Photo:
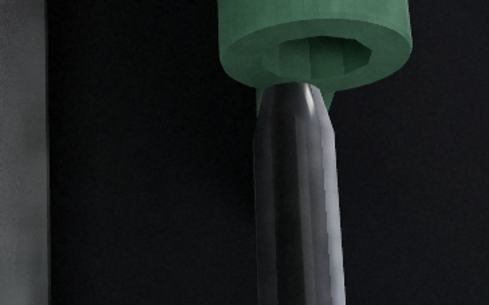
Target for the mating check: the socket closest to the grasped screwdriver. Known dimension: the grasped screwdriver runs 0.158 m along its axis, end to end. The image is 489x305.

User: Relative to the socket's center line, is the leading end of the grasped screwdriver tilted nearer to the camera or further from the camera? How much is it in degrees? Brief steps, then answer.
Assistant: If it were straight, the grasped screwdriver would be seen about 69° from end-on
It's seen about 69° from end-on
Its tail end leans 69 - 69 = 0°
Final answer: 0 degrees

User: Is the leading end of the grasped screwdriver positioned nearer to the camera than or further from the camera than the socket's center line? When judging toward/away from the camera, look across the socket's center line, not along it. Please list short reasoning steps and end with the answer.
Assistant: Leading end at (290, 92), socket at (316, 58)
Gap along the axis ≈ 4.4 mm
Pushed straight in, it lands at (288, 52)
Its miss has a component of 7.4 px nearer to the camera
Scale that way ≈ 3.75 px/mm
Offset = 7.4 / 3.75 = 2.0 mm
Final answer: nearer
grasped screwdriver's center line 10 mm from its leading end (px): (295, 188)
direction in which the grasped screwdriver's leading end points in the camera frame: [-0.05, -0.88, 0.47]
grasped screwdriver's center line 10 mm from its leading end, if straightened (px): (296, 188)
